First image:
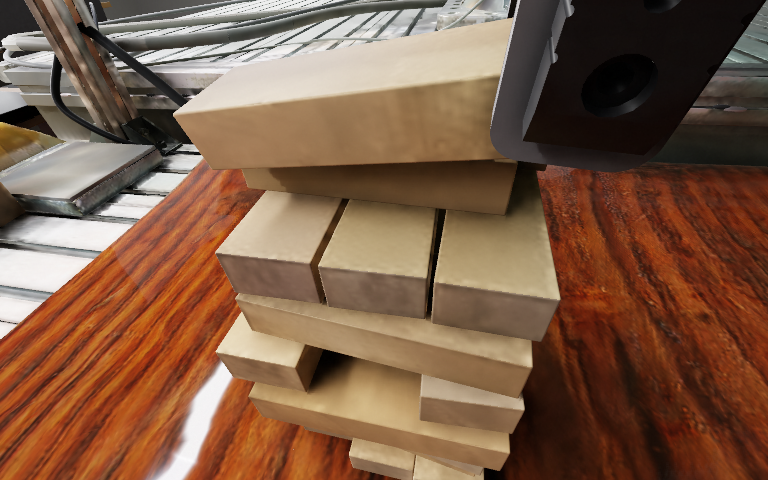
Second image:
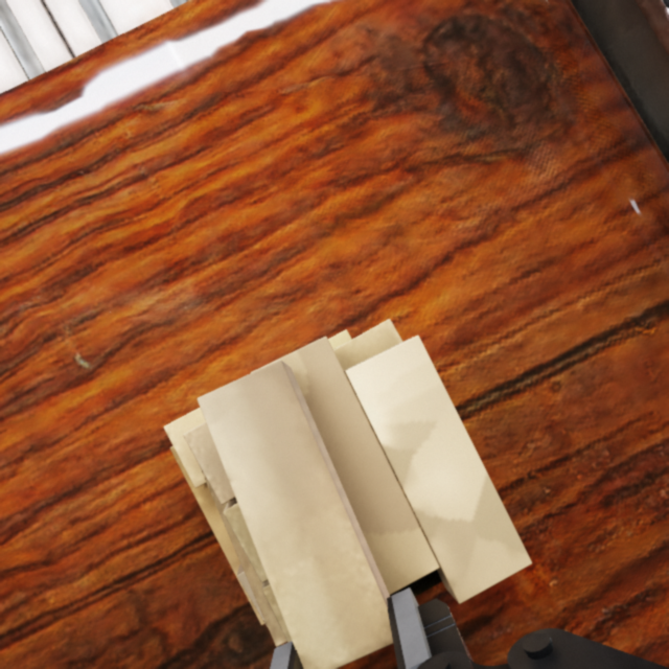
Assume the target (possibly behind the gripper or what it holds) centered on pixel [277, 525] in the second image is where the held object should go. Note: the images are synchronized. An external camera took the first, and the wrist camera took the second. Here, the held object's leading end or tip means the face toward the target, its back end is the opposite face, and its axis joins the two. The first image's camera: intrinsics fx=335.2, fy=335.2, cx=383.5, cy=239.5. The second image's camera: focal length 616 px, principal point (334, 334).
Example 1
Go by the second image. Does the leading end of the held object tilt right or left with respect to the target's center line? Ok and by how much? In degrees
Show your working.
Leading end at (302, 507)
10 mm back along its center line: (296, 511)
If it were straight, that would be at (304, 514)
The difference has a component of 7.3 px left
At about 3.88 px/mm, that's 7.3 / 3.88 = 1.9 mm
Its back end leans asin(1.9 / 10) = 11° that way, so its leading end points right
Answer: right, 11°

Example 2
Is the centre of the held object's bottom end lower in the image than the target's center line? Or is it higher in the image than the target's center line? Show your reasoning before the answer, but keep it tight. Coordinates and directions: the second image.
Leading end at (302, 507), target at (277, 525)
Gap along the axis ≈ 21.1 mm
Pushed straight on, it lands at (300, 495)
Its miss has a component of 30.2 px up in the image
Scale that way ≈ 3.33 px/mm
Offset = 30.2 / 3.33 = 9.1 mm
Answer: higher

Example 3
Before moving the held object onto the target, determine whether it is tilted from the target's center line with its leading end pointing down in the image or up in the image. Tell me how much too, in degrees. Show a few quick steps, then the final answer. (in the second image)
Leading end at (302, 507)
10 mm back along its center line: (296, 511)
If it were straight, that would be at (304, 514)
The difference has a component of 3.1 px up in the image
At about 3.97 px/mm, that's 3.1 / 3.97 = 0.8 mm
Its back end leans asin(0.8 / 10) = 5° that way, so its leading end points down in the image
Answer: down, 5°
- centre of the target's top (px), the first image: (380, 235)
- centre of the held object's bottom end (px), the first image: (366, 133)
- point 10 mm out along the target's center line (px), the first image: (378, 201)
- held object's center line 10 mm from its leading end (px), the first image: (353, 90)
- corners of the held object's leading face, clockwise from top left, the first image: (261, 119), (543, 90), (547, 158), (211, 171)
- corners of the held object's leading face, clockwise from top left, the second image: (212, 402), (290, 366), (401, 622), (316, 661)
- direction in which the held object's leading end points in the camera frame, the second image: [0.10, 0.18, 0.98]
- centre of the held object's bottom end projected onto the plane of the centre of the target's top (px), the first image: (372, 208)

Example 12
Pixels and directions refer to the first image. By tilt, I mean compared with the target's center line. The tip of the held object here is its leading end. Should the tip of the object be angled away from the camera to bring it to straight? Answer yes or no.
no

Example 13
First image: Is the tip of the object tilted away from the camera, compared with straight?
Yes
